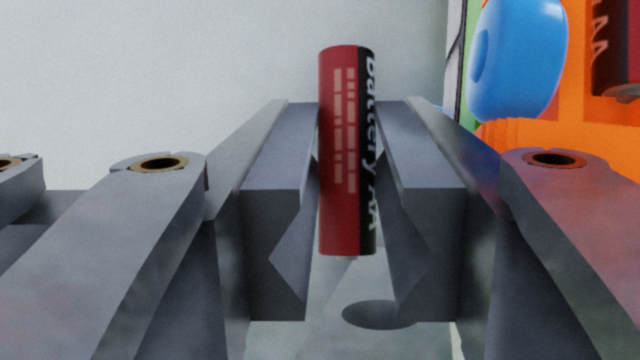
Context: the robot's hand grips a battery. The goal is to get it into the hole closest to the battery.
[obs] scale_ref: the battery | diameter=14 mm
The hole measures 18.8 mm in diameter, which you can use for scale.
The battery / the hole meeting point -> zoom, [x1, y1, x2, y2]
[150, 10, 500, 360]
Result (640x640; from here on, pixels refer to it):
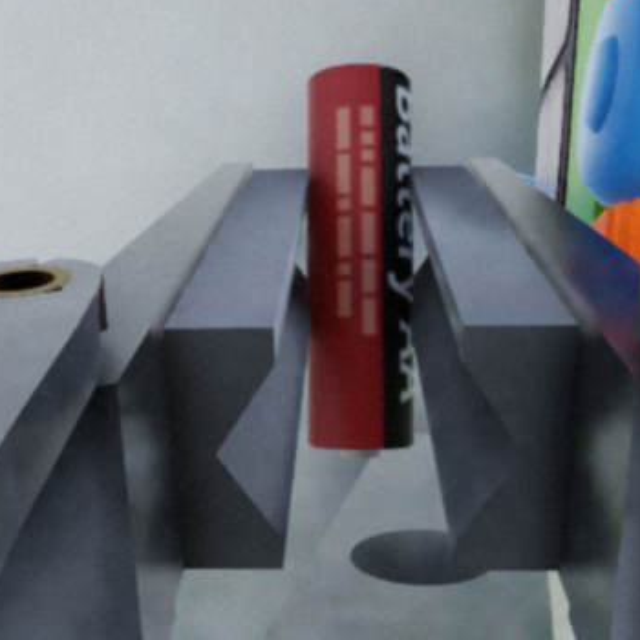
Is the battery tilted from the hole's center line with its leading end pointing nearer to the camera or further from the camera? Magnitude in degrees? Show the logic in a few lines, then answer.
If it were straight, the battery would be seen about 74° from end-on
It's seen about 86° from end-on
Its rear end leans 86 - 74 = 12° further from the camera, so its leading end points nearer to the camera
=> 12 deg nearer
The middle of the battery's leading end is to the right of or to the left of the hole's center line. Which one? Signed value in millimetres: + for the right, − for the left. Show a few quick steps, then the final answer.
Leading end at [361, 456], hole at [422, 555]
Gap along the axis ≈ 13.1 mm
Pushed straight in, it lands at [363, 554]
Its miss has a component of 59.3 px to the left
Scale that way ≈ 7.7 px/mm
Offset = 59.3 / 7.7 = 7.7 mm
=> -7.7
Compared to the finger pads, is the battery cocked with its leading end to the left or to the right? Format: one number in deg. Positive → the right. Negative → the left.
0
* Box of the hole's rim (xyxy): [349, 529, 496, 585]
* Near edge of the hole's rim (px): [425, 585]
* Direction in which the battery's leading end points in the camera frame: [0.00, 1.00, -0.09]
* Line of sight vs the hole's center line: 68 deg
